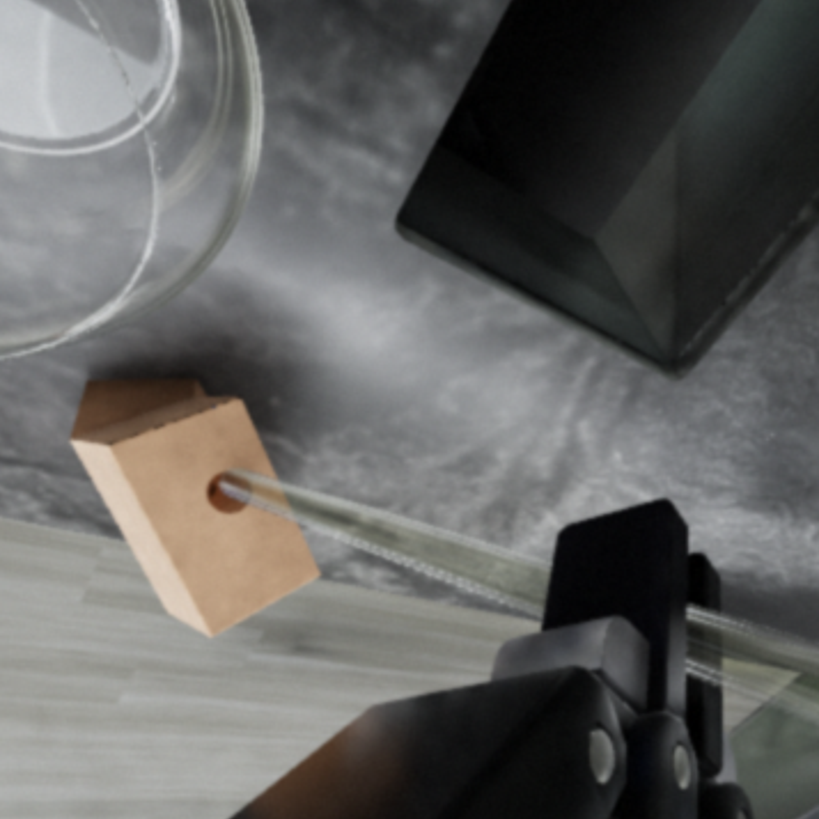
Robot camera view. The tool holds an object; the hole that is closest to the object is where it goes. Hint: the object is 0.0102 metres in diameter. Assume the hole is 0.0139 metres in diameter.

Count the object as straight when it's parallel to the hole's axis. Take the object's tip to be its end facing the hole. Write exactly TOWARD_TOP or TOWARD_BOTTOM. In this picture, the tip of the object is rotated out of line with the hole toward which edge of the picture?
TOWARD_TOP
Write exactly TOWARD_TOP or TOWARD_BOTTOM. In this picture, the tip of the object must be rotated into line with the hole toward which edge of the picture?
TOWARD_BOTTOM
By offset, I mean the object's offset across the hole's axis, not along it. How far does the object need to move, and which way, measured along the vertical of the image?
3.5 mm toward the bottom
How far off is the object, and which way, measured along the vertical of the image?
3.5 mm toward the top
